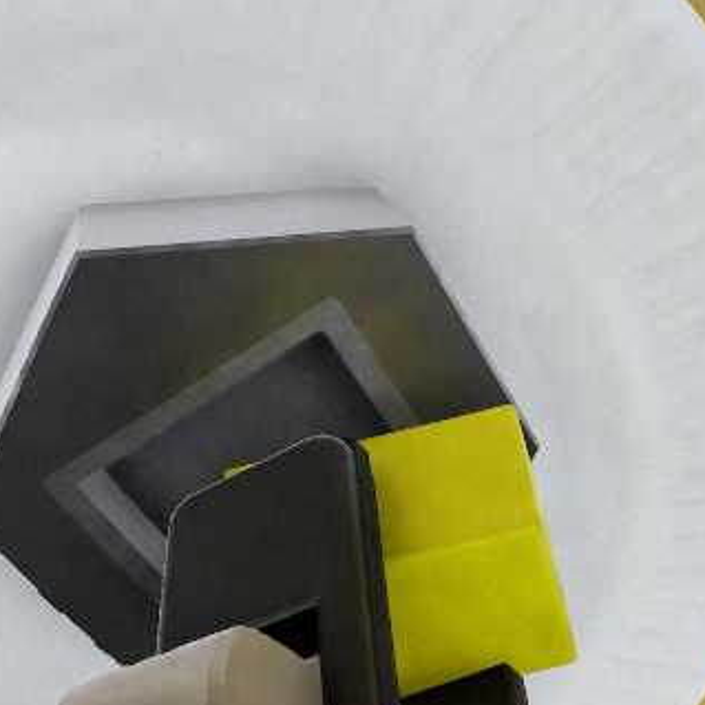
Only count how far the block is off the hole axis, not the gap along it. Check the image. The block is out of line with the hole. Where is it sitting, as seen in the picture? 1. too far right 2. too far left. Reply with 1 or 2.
1
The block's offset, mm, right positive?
14.0 mm
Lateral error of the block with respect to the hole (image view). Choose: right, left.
Right
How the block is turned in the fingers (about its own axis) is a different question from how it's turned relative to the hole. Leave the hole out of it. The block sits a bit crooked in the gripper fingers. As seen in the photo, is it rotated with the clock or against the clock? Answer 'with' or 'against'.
with
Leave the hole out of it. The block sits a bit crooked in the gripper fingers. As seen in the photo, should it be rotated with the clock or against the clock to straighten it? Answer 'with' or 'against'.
against
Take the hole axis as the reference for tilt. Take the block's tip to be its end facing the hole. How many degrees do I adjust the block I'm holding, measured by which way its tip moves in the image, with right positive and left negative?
-16°
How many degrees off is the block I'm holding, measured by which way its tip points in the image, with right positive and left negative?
16°
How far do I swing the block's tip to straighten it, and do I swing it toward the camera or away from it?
9°, away from the camera
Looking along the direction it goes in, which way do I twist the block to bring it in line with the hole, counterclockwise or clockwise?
Twist it 11° counterclockwise.
